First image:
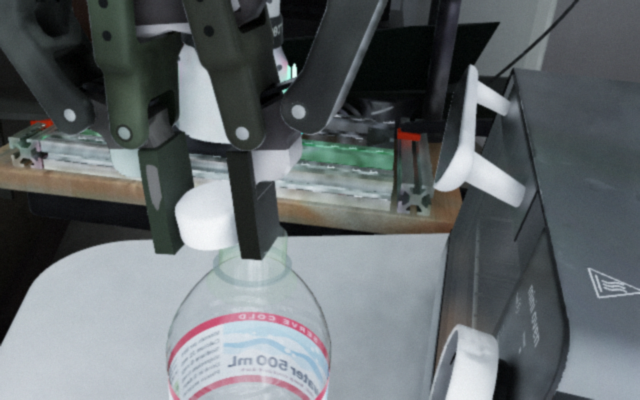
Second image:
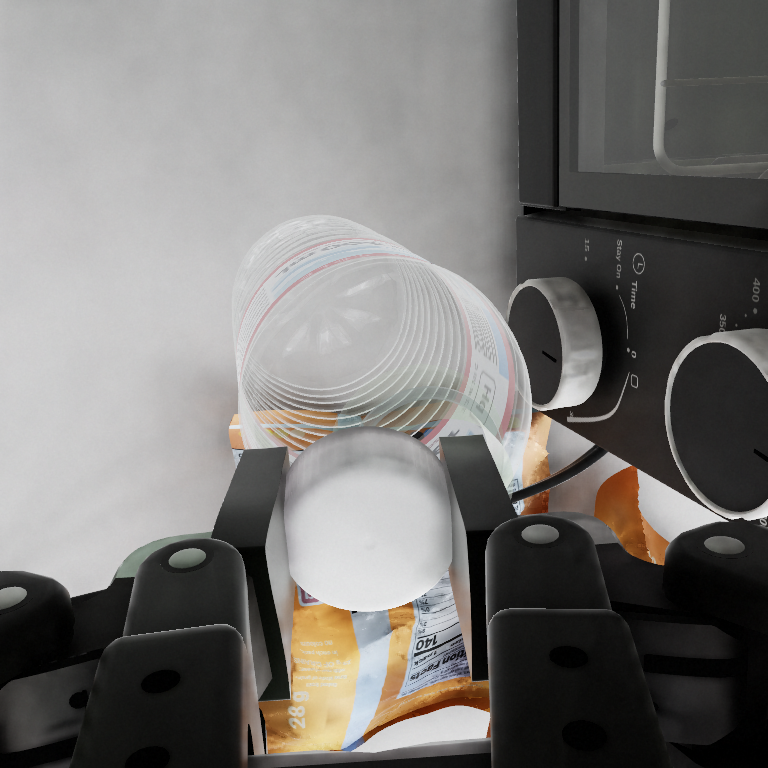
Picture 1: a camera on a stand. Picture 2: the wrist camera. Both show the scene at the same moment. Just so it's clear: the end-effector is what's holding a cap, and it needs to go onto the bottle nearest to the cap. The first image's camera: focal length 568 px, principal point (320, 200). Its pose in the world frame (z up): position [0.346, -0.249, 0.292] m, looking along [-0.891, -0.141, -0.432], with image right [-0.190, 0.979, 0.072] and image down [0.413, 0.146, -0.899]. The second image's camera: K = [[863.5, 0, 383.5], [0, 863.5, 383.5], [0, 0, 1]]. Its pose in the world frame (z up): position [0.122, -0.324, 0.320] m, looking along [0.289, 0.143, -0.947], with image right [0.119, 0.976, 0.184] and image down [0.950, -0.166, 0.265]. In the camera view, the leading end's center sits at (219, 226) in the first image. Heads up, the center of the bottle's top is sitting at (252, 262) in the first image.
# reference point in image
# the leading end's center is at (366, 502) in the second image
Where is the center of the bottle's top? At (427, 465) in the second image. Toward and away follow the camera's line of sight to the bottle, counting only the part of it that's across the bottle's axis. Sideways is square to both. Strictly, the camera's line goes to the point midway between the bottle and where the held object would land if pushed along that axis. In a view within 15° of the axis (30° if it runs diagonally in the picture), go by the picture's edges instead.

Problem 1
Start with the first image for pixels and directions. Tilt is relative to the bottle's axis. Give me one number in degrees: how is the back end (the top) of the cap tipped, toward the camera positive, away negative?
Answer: +6°

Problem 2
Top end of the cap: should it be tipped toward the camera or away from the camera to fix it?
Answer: away

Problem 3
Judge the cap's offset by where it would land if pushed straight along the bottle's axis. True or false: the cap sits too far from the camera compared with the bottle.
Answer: True

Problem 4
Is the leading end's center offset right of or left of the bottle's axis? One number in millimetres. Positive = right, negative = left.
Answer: -11.8

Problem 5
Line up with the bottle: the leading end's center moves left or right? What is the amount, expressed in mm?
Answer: 11.8 mm right

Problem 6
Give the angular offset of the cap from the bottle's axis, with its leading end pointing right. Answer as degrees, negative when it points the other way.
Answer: 11
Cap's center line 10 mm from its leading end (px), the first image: (213, 202)
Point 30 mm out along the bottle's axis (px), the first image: (254, 185)
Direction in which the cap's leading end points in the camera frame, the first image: [0.10, 0.84, 0.53]
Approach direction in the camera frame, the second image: [-0.18, -0.26, 0.95]
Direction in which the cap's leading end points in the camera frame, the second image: [-0.05, -0.42, 0.90]
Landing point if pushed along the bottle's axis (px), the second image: (355, 474)
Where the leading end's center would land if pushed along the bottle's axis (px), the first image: (219, 255)
